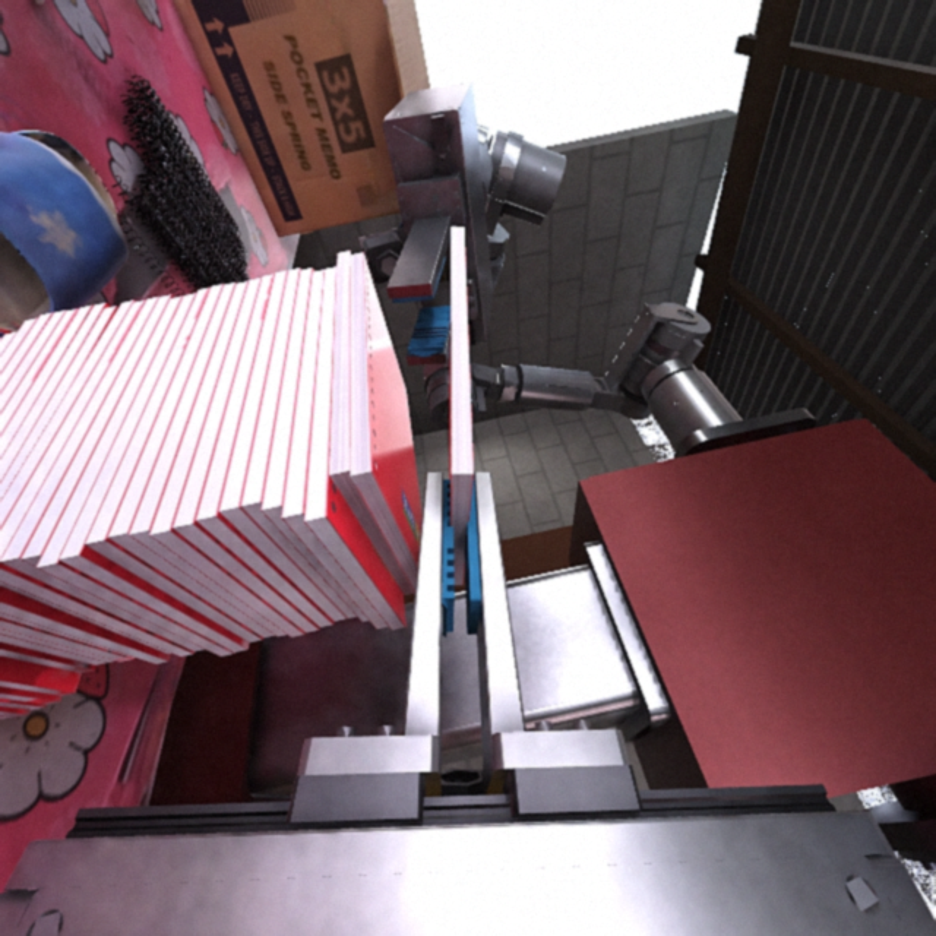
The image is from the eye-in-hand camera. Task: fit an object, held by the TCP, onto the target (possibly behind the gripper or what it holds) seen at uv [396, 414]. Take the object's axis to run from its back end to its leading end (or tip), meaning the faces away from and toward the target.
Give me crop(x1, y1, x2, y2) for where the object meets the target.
crop(250, 300, 810, 860)
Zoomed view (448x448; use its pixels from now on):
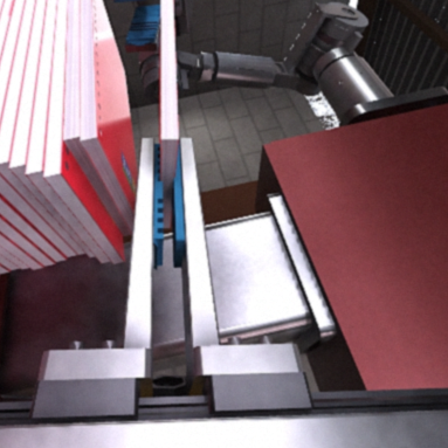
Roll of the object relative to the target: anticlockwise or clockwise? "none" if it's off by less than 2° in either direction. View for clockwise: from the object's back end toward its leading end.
anticlockwise
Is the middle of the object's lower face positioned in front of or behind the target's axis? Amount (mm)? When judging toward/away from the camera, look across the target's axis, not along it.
Hard to tell from this view: somewhere between 17.0 mm in front and 4.0 mm behind. A closer look or another angle would help.
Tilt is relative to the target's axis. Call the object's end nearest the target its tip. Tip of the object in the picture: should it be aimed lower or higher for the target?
lower
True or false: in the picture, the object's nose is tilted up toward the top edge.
True
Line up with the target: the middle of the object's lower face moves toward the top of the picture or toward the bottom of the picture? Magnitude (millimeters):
down, 0.6 mm
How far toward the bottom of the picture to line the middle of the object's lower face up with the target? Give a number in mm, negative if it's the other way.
+0.6
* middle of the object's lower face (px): (160, 81)
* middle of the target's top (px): (116, 91)
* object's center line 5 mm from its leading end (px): (169, 81)
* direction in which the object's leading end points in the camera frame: [-1.00, -0.01, -0.05]
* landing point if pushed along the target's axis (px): (116, 90)
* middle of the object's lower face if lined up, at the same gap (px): (160, 82)
